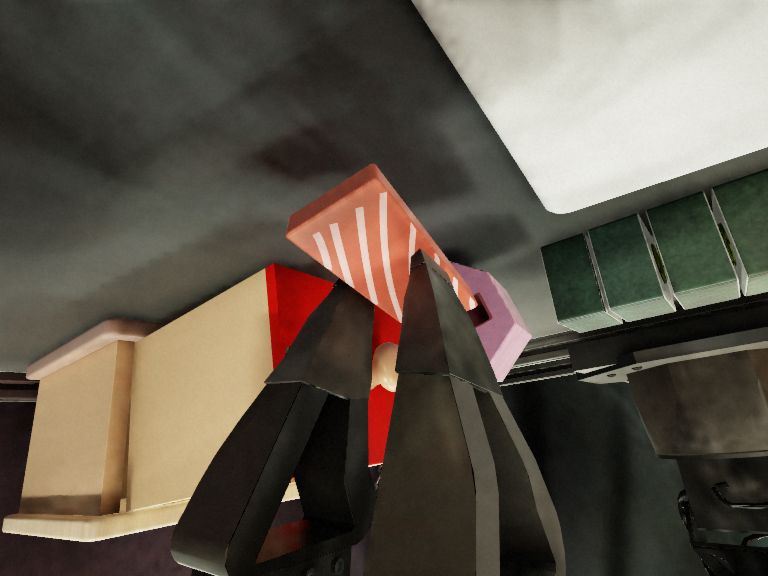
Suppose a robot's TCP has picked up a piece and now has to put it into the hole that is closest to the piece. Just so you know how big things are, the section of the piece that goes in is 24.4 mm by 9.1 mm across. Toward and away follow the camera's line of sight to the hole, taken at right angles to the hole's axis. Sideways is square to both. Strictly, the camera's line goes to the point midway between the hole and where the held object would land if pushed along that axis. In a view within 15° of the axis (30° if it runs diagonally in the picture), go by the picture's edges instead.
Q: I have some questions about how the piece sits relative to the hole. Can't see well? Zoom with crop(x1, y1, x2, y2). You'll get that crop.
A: crop(210, 100, 570, 460)
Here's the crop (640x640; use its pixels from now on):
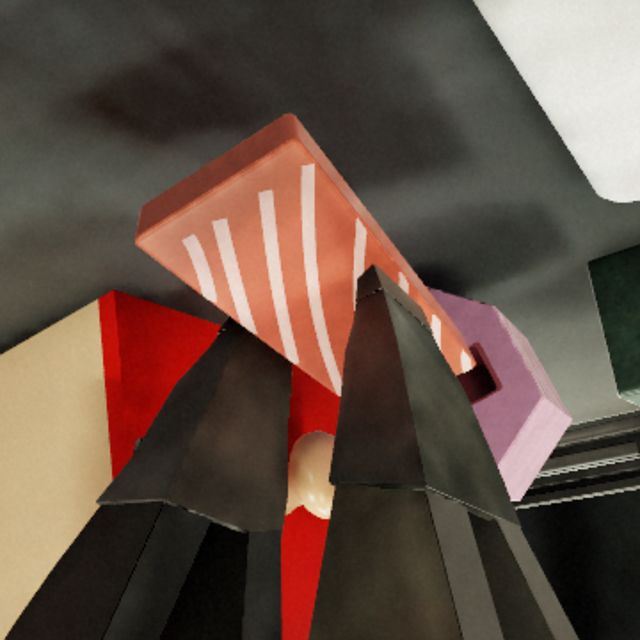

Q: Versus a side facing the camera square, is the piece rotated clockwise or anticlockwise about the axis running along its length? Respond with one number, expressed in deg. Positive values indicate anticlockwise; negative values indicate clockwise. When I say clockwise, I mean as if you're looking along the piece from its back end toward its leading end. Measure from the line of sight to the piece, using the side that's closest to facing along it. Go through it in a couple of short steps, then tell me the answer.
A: Across its leading end, its midline runs from (364, 403) to (469, 348)
Square to the camera, that would run from (374, 418) to (458, 334)
So it's rolled about 19° clockwise
Answer: -19

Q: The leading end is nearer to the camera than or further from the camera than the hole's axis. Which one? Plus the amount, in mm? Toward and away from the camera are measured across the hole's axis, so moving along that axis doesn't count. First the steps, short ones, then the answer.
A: Leading end at (416, 376), hole at (436, 394)
Gap along the axis ≈ 27.6 mm
Pushed straight in, it lands at (458, 400)
Its miss has a component of 22.6 px nearer to the camera
Scale that way ≈ 4.0 px/mm
Offset = 22.6 / 4.0 = 5.6 mm
Answer: 5.6 mm nearer

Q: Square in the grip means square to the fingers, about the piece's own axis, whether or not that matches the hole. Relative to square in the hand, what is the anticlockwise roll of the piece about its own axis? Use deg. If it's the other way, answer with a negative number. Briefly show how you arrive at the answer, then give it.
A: Across its leading end, its midline runs from (364, 403) to (469, 348)
Square in the fingers, that would run from (361, 380) to (474, 373)
So it's rolled about 26° anticlockwise
Answer: 26

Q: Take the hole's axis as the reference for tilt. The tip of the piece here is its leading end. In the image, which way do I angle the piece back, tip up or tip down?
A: Tip up

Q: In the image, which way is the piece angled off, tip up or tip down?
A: Tip down
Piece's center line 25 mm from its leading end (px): (371, 332)
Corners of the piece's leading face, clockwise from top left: (357, 386), (460, 331), (478, 366), (371, 421)
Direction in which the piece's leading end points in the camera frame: [0.44, 0.36, 0.82]
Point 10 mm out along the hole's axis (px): (421, 386)
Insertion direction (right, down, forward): [0.48, 0.25, 0.84]
